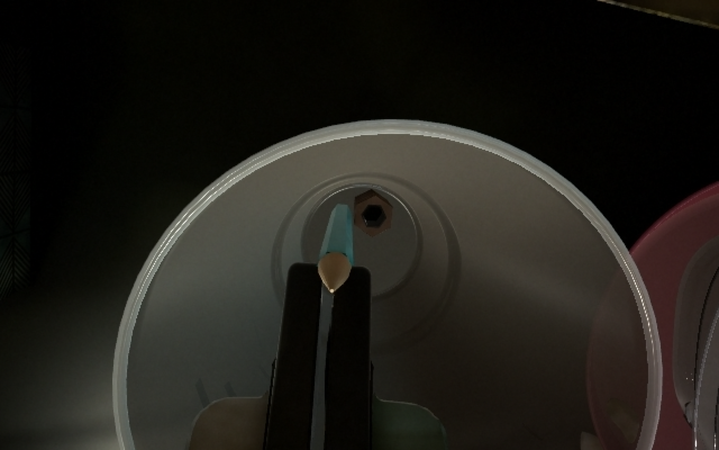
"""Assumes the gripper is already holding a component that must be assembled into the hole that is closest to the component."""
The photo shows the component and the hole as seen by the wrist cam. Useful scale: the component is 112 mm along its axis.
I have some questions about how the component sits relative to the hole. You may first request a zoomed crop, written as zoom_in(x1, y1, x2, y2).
zoom_in(260, 120, 390, 250)
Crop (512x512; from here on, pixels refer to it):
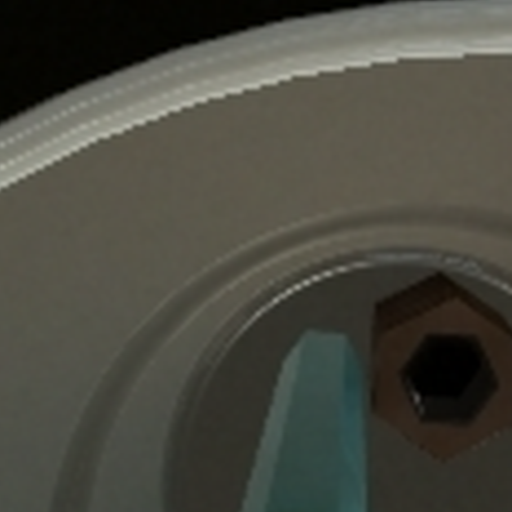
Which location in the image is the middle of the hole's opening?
(449, 379)
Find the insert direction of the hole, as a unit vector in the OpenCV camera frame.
[-0.03, -0.14, 0.99]
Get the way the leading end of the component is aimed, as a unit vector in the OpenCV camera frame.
[-0.03, -0.16, 0.99]
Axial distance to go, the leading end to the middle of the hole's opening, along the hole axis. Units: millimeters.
Can't tell exactly from nearly end-on: about 28 to 52 mm. A side view would settle it.
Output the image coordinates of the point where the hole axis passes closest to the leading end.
(467, 422)
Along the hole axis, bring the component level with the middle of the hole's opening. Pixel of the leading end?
(323, 330)
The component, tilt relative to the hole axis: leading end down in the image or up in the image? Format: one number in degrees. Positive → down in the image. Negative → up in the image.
-1
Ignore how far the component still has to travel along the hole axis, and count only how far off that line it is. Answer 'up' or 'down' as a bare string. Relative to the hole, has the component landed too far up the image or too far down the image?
up
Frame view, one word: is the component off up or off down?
up
